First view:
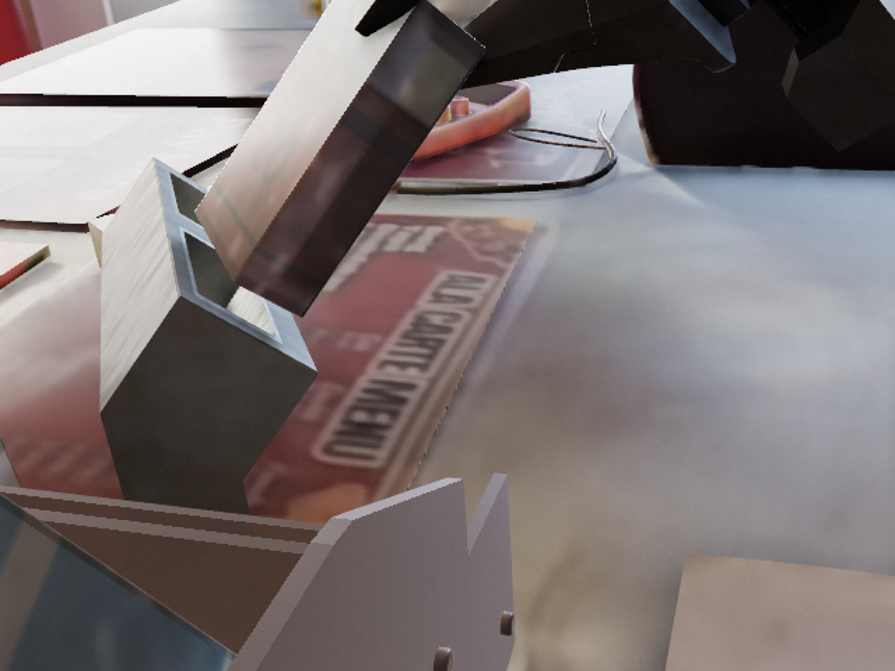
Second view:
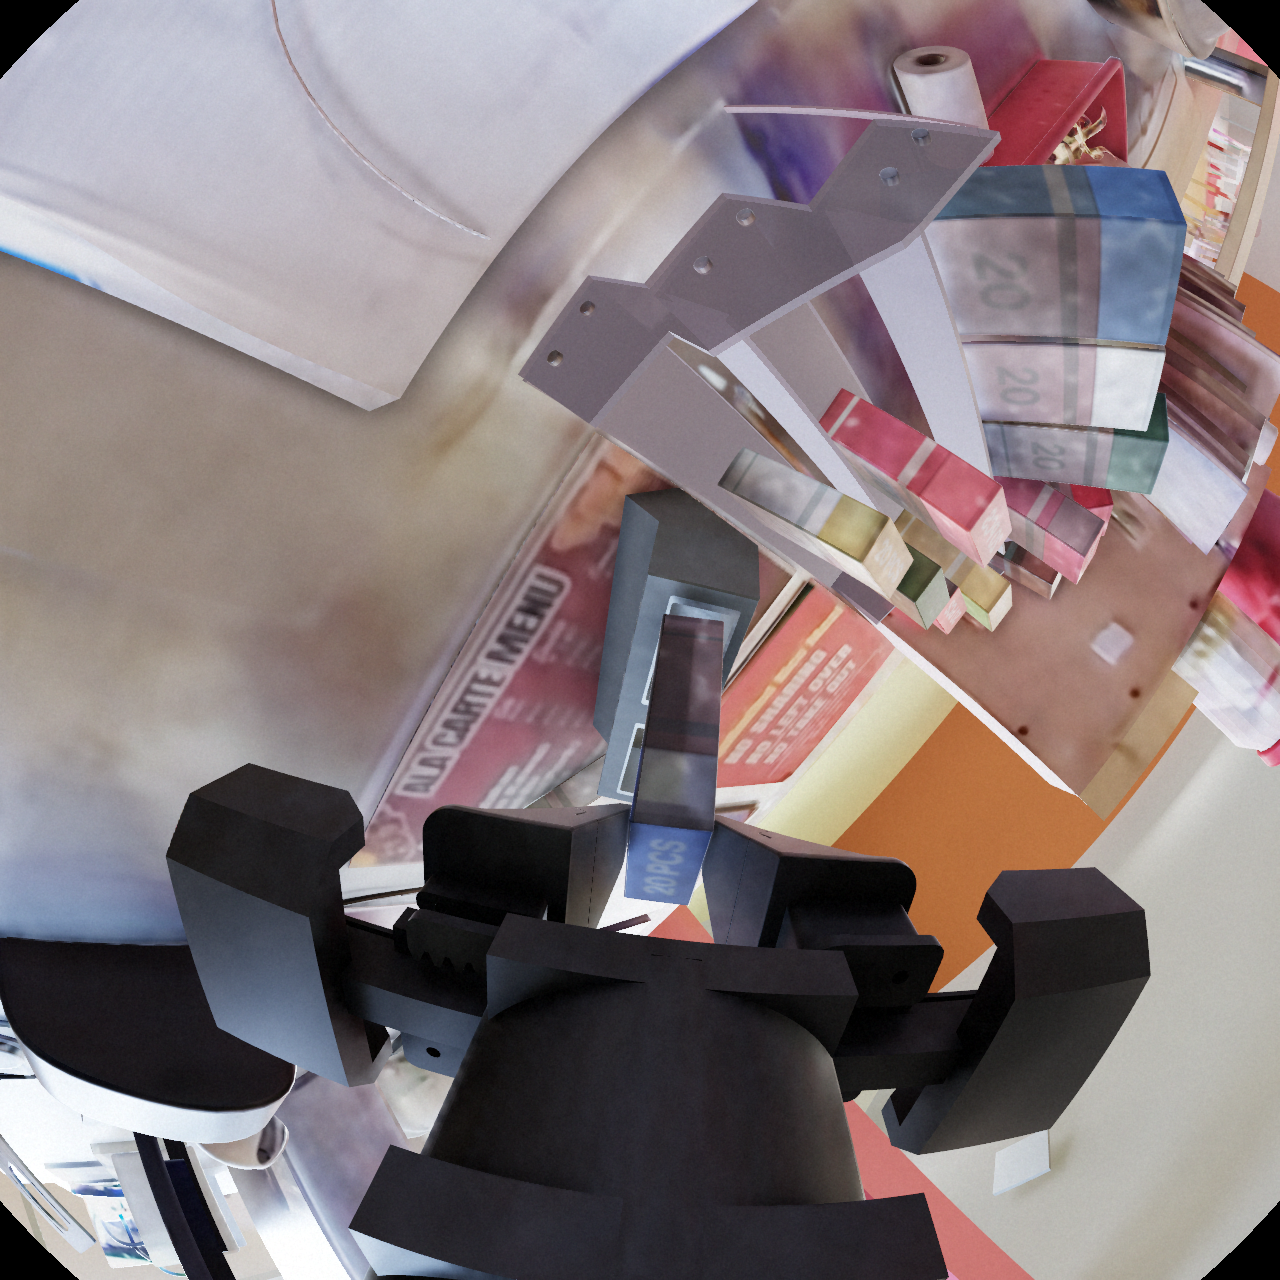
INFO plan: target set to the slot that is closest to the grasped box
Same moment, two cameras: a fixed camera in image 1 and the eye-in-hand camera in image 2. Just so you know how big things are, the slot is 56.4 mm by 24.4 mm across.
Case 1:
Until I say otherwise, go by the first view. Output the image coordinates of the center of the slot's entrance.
[227, 280]
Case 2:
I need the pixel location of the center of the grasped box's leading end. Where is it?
[245, 262]
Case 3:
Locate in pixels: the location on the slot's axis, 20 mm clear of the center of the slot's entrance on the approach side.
[265, 223]
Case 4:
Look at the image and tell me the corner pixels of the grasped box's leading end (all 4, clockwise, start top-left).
[193, 211], [255, 245], [303, 319], [233, 282]
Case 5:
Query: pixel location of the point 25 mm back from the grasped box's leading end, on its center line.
[294, 189]
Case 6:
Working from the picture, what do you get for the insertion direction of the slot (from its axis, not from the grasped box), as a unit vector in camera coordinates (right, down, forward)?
[-0.58, 0.80, 0.15]
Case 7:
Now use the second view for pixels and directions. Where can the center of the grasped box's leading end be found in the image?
[685, 669]
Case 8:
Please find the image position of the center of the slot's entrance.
[687, 661]
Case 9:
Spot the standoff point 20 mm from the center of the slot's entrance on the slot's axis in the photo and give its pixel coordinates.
[682, 698]
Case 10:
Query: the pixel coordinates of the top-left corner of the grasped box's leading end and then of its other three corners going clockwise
[662, 612], [724, 620], [705, 718], [652, 711]
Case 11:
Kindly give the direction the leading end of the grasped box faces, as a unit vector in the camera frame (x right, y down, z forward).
[0.13, -0.67, 0.73]
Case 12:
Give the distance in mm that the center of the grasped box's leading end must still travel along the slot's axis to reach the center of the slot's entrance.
8.0 mm
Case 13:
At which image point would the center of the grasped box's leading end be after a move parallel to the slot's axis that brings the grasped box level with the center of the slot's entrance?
[687, 655]
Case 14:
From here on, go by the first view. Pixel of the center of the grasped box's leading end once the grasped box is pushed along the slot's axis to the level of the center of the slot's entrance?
[229, 285]
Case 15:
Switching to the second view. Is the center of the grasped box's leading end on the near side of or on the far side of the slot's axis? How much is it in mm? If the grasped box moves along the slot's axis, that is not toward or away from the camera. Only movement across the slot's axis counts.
3.3 mm to the near side
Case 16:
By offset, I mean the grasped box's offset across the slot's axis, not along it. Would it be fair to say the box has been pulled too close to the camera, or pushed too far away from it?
pulled
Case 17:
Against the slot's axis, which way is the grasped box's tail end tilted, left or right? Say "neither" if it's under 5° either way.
neither
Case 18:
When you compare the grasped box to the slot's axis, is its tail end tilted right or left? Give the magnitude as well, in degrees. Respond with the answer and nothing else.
1° right
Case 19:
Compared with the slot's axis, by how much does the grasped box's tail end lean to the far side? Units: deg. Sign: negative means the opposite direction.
0
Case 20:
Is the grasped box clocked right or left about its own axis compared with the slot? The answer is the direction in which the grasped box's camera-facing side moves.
Left
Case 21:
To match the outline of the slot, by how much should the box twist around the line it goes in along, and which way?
Clockwise, 7°.
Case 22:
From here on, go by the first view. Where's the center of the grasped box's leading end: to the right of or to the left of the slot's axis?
Right
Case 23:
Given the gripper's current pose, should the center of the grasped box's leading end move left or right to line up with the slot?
Left
